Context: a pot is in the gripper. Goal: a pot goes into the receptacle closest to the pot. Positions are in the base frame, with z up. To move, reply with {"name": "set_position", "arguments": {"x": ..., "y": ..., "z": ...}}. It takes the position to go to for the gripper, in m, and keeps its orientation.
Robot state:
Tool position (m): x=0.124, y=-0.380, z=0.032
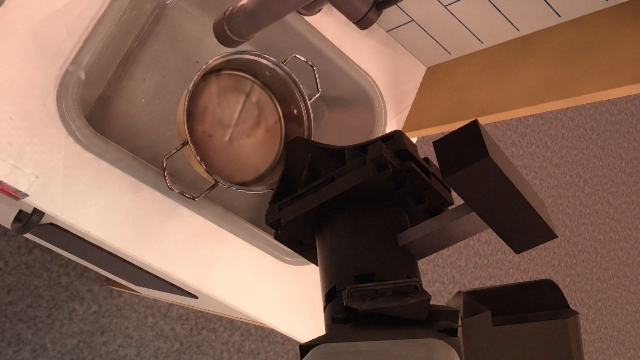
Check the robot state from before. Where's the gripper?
x=0.124, y=-0.380, z=0.032
